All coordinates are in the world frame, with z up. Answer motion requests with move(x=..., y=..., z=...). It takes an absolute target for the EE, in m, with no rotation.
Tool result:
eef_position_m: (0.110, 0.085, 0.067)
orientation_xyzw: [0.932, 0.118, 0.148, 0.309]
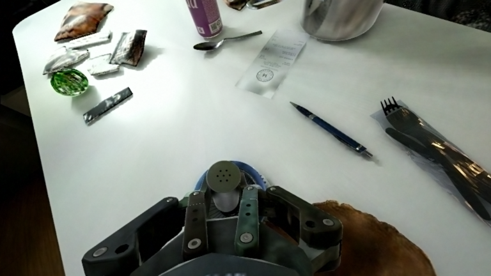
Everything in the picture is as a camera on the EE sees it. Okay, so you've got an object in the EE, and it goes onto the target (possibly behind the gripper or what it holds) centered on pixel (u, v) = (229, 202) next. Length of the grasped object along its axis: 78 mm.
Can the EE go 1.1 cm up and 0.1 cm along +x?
move(x=0.111, y=0.085, z=0.078)
